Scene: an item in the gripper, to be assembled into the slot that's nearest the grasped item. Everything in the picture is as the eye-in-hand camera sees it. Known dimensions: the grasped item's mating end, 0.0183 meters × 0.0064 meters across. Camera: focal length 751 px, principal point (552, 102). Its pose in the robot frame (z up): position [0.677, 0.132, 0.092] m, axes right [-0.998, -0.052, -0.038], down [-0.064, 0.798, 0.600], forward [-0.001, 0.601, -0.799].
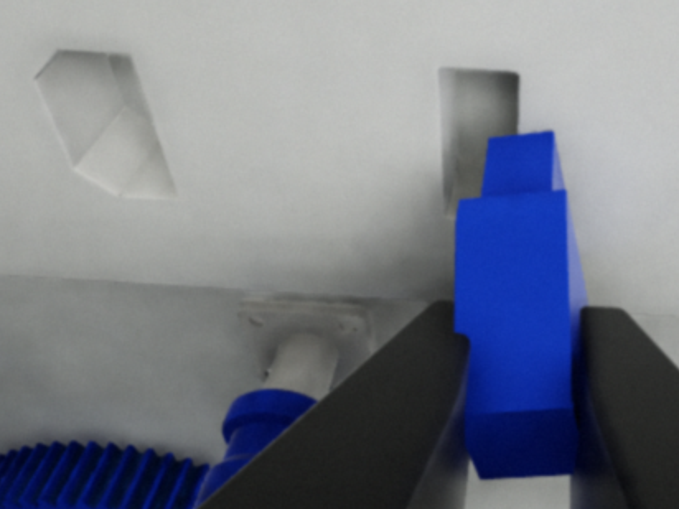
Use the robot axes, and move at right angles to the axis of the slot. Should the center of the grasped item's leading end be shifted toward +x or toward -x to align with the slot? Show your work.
Move to the right ≈ -6.4 mm, along [-1.00, 0.07, 0.00]
Move further from the camera ≈ -5.5 mm, along [0.07, 1.00, 0.00]
x: -6.4 × -1.0 + -5.5 × 0.07 = 6.0 mm
Final answer: +x
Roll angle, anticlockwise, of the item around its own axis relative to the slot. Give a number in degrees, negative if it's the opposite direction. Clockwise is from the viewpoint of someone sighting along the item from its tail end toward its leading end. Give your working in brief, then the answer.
Across its leading end, its midline runs from (506, 204) to (567, 198)
Matched to the slot, that would run from (505, 199) to (567, 203)
So it's rolled about 12° anticlockwise
Final answer: 12
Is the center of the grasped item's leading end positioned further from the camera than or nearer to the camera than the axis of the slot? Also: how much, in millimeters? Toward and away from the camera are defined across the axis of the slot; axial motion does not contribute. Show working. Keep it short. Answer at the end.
Leading end at (536, 201), slot at (479, 151)
Gap along the axis ≈ 0.5 mm
Pushed straight in, it lands at (536, 198)
Its miss has a component of 39.7 px further from the camera
Scale that way ≈ 7.25 px/mm
Offset = 39.7 / 7.25 = 5.5 mm
Final answer: further, 5.5 mm
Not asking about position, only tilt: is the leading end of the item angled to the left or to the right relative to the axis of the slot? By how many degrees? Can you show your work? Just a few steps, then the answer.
Leading end at (536, 201)
20 mm back along its center line: (527, 374)
If it were straight, that would be at (523, 373)
The difference has a component of 4.2 px to the right
At about 12.13 px/mm, that's 4.2 / 12.13 = 0.3 mm
Its tail end leans asin(0.3 / 20) = 1° that way, so its leading end points to the left
Final answer: left, 1°
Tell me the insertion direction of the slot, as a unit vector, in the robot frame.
[0.00, 0.00, -1.00]
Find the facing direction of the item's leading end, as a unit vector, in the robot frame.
[0.02, -0.01, -1.00]
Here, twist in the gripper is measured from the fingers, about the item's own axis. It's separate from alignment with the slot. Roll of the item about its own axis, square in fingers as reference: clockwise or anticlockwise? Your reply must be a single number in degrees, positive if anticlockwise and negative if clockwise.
12
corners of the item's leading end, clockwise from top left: (488, 137), (553, 130), (578, 257), (521, 262)
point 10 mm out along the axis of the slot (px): (466, 225)
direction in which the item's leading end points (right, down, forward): [0.02, -0.61, 0.80]
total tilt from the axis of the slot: 1°
